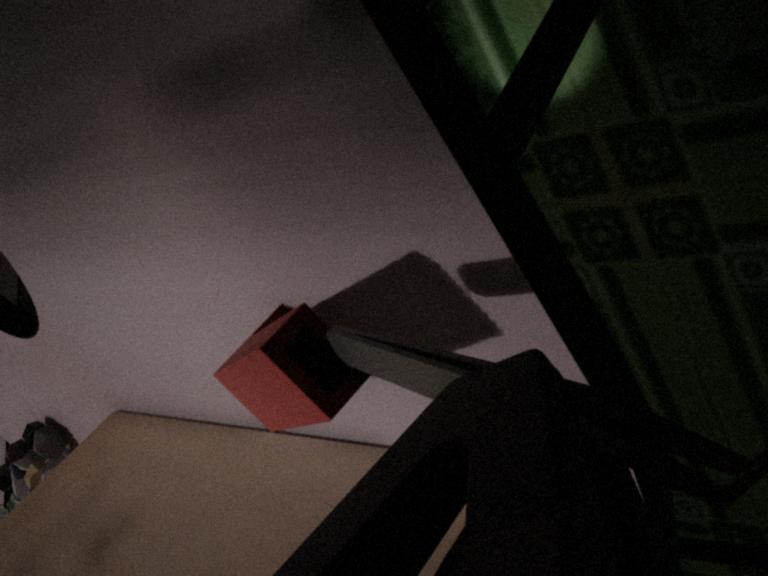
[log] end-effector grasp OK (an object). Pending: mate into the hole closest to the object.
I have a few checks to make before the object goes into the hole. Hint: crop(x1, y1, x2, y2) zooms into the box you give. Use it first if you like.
crop(260, 250, 410, 400)
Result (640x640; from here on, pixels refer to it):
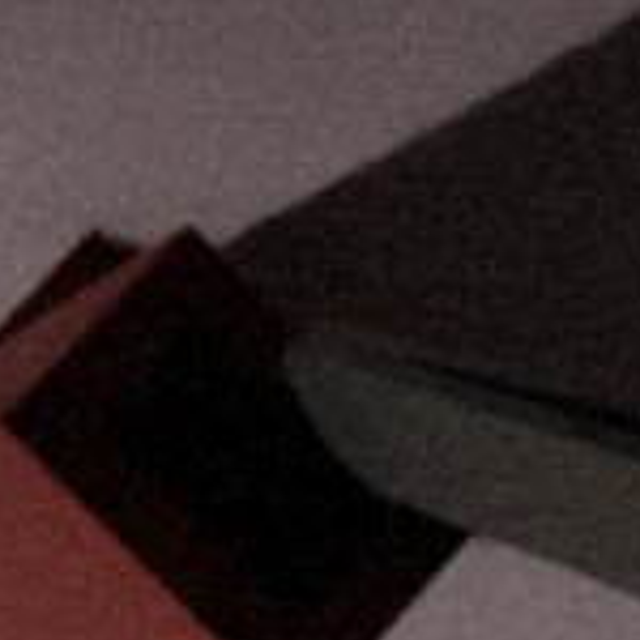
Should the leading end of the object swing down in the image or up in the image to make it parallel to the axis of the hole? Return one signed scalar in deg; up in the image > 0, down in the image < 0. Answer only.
-16
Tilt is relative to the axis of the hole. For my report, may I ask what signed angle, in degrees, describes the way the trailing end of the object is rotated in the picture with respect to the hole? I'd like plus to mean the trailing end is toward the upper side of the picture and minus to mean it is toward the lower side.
-16°
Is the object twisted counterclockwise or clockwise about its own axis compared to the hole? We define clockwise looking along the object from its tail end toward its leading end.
clockwise
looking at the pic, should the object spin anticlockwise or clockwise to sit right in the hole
anticlockwise
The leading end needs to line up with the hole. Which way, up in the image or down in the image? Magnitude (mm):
1.8 mm down
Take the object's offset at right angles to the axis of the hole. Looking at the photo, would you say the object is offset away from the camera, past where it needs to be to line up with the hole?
Yes
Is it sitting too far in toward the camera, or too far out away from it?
Too far out away from it
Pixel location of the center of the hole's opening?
[248, 473]
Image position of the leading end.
[325, 397]
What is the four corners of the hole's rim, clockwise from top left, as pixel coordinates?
[205, 345], [371, 513], [291, 602], [122, 433]
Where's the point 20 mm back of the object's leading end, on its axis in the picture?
[517, 462]
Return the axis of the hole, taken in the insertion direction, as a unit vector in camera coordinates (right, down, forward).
[-0.37, 0.20, 0.91]
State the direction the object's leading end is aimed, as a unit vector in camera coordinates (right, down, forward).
[-0.44, -0.07, 0.90]
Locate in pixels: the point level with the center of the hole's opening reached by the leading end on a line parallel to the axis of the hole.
[302, 407]
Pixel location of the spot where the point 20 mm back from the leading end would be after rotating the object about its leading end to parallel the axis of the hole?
[485, 327]
